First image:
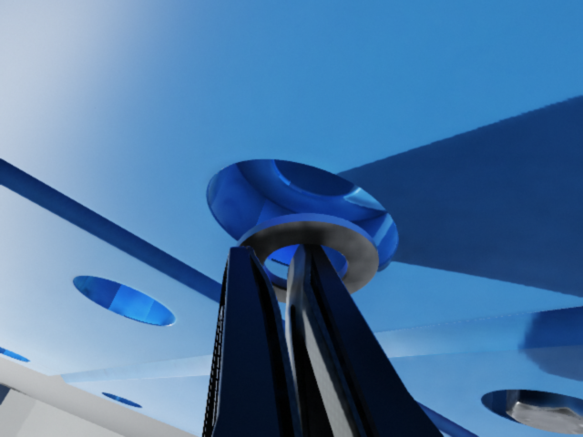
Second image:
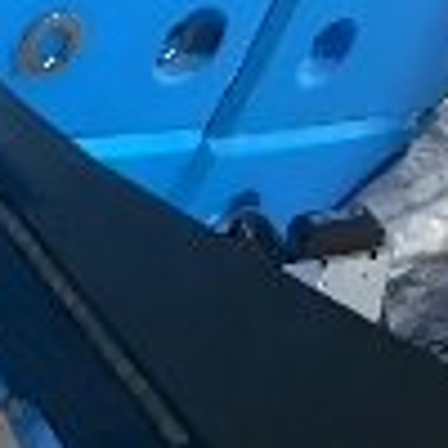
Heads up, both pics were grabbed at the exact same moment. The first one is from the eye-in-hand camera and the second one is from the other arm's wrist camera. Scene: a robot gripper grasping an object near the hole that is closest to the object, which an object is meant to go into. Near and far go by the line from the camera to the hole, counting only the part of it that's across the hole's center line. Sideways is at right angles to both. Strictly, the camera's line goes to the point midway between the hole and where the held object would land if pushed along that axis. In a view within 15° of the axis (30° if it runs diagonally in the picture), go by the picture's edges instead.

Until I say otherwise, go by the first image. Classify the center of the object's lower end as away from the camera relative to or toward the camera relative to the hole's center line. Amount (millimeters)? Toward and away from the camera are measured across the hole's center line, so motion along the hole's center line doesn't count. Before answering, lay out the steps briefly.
The first image: leading end at (305, 258), hole at (298, 225)
The second image: leading end at (232, 222), hole at (232, 218)
Let g be the gap along the axis, d the offset away from the first image's camera, and s the offset to the right in the first image
s ≈ 3.4 mm
In the first image it looks 6.1 mm out along the axis: 0.86 g + 0.51 d - 0.01 s = 6.1
In the second image it looks 1.9 mm out along the axis: 0.9 g - 0.4 d - 0.19 s = 1.9
Solving: g = 4.7 mm, d = 4.1 mm
Final answer: 4.1 mm away

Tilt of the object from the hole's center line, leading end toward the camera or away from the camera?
Away

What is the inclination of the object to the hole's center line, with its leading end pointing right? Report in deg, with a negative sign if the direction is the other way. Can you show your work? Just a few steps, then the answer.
Leading end at (305, 258)
10 mm back along its center line: (306, 300)
If it were straight, that would be at (291, 301)
The difference has a component of 13.2 px right
At about 5.1 px/mm, that's 13.2 / 5.1 = 2.6 mm
Its rear end leans asin(2.6 / 10) = 15° that way, so its leading end points left
Final answer: -15
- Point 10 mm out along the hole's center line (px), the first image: (284, 267)
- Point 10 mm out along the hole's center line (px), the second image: (242, 230)
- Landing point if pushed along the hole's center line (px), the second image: (227, 216)
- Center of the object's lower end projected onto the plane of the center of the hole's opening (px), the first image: (311, 239)

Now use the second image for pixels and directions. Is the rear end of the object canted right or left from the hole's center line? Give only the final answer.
Left
